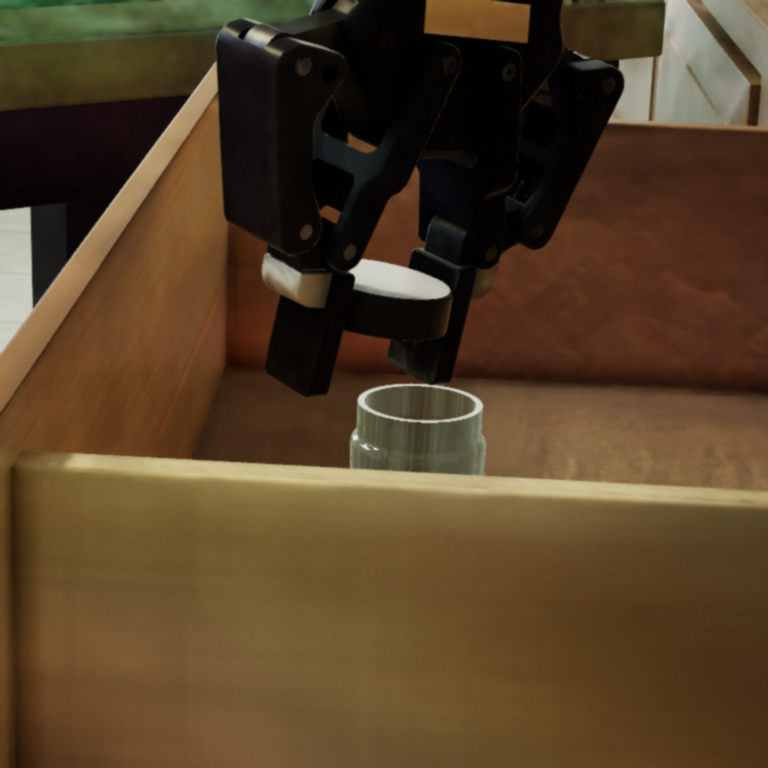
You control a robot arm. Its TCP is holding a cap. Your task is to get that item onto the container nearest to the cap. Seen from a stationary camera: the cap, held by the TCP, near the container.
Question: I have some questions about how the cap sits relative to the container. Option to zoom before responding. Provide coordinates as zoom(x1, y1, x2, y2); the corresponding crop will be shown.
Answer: zoom(140, 190, 490, 540)
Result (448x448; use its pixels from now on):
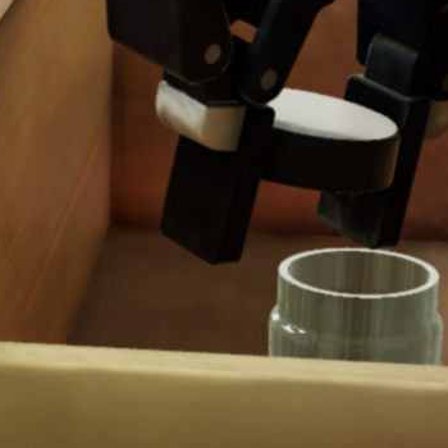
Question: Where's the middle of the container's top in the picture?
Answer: (358, 271)
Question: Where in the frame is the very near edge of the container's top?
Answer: (358, 297)
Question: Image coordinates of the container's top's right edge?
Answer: (439, 274)
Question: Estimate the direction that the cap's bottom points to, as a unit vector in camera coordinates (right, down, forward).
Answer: [-0.18, 0.94, 0.27]
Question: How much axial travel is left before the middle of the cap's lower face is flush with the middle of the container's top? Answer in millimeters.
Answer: 32.7 mm
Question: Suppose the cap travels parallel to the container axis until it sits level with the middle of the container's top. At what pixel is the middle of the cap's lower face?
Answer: (292, 298)
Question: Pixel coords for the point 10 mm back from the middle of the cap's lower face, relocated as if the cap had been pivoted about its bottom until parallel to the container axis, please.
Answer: (298, 120)
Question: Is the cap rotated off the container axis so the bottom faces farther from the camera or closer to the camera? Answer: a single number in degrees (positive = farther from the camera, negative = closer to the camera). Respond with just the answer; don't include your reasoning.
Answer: -1
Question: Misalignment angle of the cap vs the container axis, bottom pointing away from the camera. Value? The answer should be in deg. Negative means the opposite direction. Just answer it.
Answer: -1
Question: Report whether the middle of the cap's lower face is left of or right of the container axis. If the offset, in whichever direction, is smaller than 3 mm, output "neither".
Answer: Left
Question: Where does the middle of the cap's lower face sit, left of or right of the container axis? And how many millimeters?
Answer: 15.3 mm left
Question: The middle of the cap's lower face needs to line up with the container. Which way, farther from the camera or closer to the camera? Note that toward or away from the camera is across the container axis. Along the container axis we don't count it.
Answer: Farther
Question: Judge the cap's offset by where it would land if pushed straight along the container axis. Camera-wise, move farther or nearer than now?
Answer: Farther
